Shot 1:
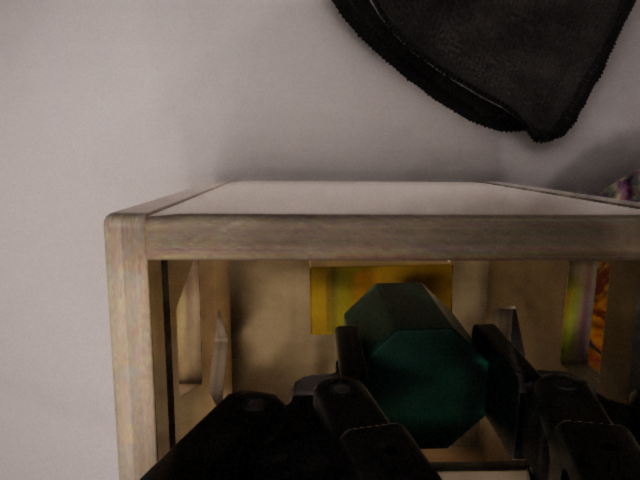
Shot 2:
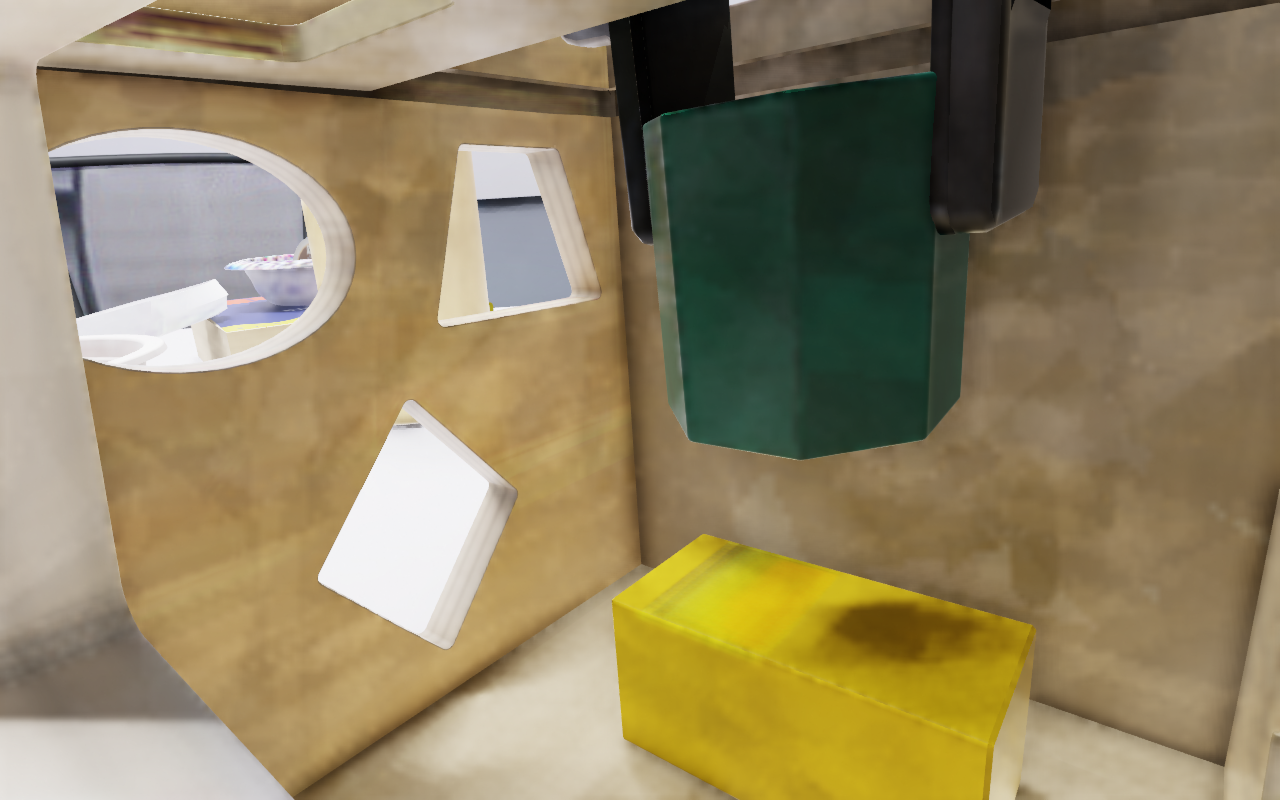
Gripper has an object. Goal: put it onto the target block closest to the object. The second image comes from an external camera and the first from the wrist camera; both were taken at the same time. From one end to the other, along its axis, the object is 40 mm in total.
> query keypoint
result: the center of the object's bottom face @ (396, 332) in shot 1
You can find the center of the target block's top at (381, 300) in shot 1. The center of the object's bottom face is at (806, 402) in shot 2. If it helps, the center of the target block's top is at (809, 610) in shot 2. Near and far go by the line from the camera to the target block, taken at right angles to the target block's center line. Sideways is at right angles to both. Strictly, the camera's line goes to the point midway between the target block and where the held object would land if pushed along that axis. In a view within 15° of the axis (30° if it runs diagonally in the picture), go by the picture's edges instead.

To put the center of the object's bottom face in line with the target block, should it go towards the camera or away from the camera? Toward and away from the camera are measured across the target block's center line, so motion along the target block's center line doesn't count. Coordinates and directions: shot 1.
towards

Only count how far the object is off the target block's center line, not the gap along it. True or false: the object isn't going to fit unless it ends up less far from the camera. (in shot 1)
True

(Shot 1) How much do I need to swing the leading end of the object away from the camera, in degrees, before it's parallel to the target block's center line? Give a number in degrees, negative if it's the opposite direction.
4

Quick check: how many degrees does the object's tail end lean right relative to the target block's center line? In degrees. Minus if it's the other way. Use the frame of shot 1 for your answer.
-2

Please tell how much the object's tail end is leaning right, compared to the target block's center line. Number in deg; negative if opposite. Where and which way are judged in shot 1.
-2
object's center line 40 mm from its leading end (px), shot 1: (420, 391)
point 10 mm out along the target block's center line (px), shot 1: (385, 306)
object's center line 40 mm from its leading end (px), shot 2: (794, 98)
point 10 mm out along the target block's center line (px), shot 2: (810, 553)
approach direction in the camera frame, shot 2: [0.06, 0.96, 0.27]
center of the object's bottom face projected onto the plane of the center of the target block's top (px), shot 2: (805, 617)
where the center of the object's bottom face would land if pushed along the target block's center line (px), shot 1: (382, 304)
